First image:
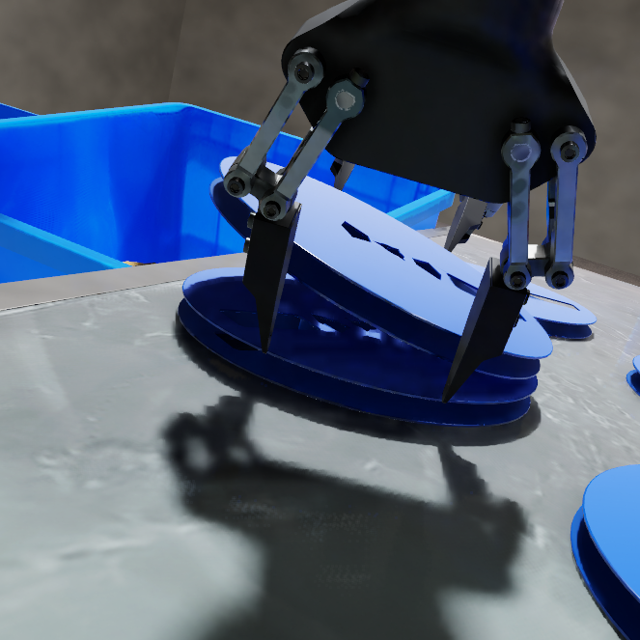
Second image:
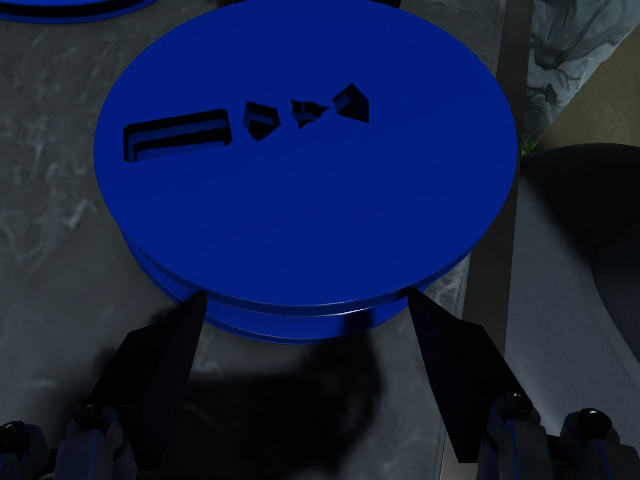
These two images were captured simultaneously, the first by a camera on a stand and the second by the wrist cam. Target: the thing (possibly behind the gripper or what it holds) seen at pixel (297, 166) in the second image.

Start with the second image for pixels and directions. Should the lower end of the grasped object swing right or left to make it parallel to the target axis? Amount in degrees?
left, 14 degrees
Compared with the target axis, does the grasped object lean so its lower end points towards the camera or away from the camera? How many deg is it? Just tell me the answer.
0 degrees
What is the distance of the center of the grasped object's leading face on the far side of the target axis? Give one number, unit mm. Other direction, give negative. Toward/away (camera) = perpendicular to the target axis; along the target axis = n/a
-1
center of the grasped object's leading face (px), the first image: [380, 271]
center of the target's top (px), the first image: [363, 324]
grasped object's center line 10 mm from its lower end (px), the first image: [390, 253]
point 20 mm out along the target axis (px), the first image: [374, 286]
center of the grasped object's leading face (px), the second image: [307, 130]
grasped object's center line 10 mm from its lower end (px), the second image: [306, 114]
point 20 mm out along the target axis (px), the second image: [305, 141]
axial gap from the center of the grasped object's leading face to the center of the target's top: 28 mm
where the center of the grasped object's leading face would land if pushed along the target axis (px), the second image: [296, 166]
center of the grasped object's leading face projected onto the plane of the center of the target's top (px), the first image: [365, 325]
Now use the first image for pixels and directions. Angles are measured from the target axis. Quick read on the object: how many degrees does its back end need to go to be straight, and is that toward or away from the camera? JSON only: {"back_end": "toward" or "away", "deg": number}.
{"back_end": "away", "deg": 3}
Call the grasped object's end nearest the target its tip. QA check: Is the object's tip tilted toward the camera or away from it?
The tip is tilted 3° away from the camera.
